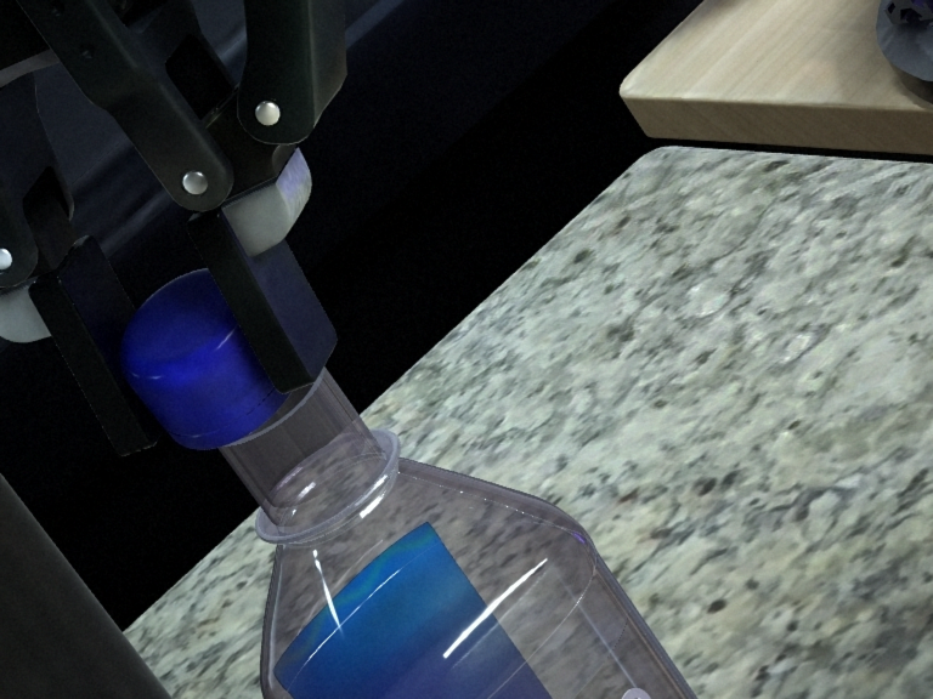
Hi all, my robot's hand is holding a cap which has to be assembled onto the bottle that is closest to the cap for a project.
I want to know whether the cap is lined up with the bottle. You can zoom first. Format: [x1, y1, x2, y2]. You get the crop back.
[90, 260, 390, 560]
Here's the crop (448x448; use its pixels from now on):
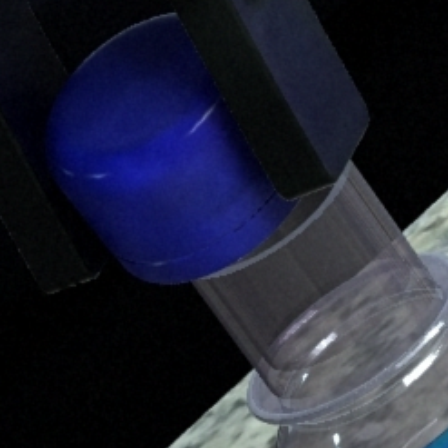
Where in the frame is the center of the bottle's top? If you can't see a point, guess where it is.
(265,212)
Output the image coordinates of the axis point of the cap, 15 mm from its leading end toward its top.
(152,115)
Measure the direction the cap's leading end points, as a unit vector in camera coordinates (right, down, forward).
[0.49, 0.63, 0.60]
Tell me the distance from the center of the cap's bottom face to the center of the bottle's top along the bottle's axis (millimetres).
6.0 mm
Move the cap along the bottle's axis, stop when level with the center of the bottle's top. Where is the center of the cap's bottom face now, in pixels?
(243,227)
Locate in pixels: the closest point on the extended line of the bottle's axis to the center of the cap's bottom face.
(239,176)
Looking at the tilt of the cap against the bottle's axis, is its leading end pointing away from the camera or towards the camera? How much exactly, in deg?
Away, 15 deg
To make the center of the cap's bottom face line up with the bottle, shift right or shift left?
Right
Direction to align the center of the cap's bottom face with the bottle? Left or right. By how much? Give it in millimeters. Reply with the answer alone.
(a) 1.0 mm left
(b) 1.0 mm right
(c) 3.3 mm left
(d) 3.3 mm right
d
